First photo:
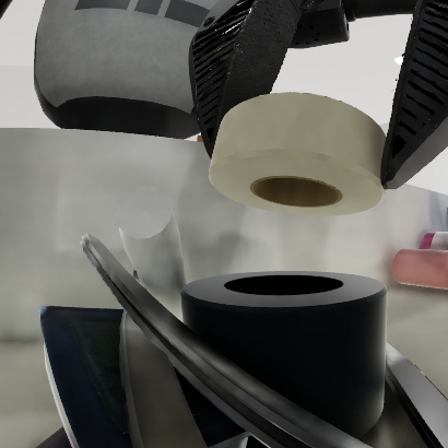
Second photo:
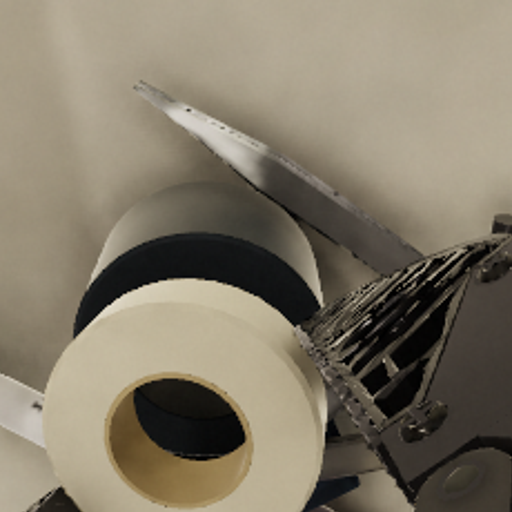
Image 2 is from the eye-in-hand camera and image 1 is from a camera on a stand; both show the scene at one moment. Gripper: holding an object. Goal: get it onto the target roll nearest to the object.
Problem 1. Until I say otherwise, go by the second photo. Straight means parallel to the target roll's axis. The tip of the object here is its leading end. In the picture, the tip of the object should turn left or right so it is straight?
left
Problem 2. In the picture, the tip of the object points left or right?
right
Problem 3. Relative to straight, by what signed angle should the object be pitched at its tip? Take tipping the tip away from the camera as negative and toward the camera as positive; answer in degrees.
+9°
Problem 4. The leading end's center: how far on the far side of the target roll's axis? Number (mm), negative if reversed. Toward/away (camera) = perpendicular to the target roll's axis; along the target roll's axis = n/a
-3
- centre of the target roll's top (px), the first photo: (283,282)
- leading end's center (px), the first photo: (295,194)
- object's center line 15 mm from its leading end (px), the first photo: (302,144)
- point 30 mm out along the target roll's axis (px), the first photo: (284,169)
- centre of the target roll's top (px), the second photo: (199,355)
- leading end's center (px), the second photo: (195,404)
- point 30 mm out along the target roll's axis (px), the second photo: (189,440)
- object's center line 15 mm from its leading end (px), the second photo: (178,440)
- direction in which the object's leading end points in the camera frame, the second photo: [0.19, -0.28, 0.94]
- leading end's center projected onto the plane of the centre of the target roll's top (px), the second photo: (202,341)
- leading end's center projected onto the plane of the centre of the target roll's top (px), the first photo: (295,282)
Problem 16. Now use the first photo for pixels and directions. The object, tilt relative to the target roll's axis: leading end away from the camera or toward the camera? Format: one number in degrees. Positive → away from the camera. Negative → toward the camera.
-11
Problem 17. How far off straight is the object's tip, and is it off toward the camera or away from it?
11°, toward the camera
